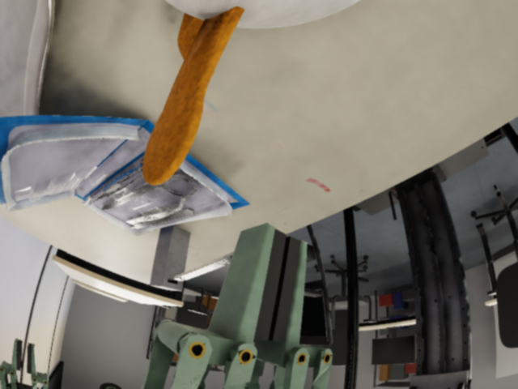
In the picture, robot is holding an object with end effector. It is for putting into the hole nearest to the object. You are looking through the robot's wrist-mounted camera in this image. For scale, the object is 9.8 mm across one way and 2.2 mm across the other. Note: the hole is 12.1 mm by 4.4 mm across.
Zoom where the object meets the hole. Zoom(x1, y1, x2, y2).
zoom(130, 230, 230, 330)
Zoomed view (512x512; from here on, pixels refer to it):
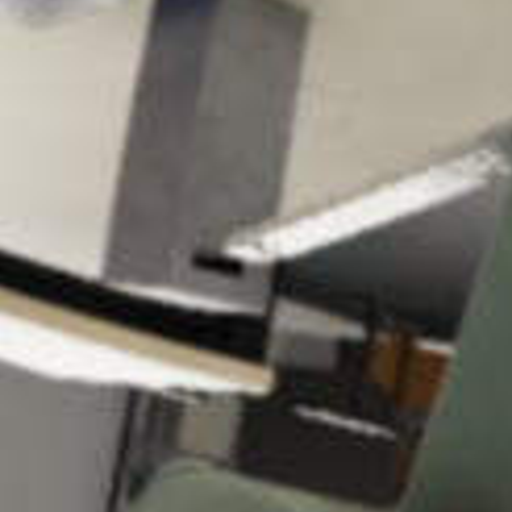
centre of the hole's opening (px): (218, 261)
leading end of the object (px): (243, 253)
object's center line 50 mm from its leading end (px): (376, 201)
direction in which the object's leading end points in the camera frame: [-0.65, 0.43, 0.63]
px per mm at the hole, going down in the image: 5.2
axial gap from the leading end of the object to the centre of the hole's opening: 19 mm
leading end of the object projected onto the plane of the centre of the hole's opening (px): (182, 251)
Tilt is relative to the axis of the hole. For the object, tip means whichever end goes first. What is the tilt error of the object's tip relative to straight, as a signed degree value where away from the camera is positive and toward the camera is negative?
+14°
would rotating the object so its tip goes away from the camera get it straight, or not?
no
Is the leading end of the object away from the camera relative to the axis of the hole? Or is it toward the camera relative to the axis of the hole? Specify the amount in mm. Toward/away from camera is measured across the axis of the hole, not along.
toward, 8 mm
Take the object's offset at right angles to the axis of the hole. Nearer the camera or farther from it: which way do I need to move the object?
Farther from it.
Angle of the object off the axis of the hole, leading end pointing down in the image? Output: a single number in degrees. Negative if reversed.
9
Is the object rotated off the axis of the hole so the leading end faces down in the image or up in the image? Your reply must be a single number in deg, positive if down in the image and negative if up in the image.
9
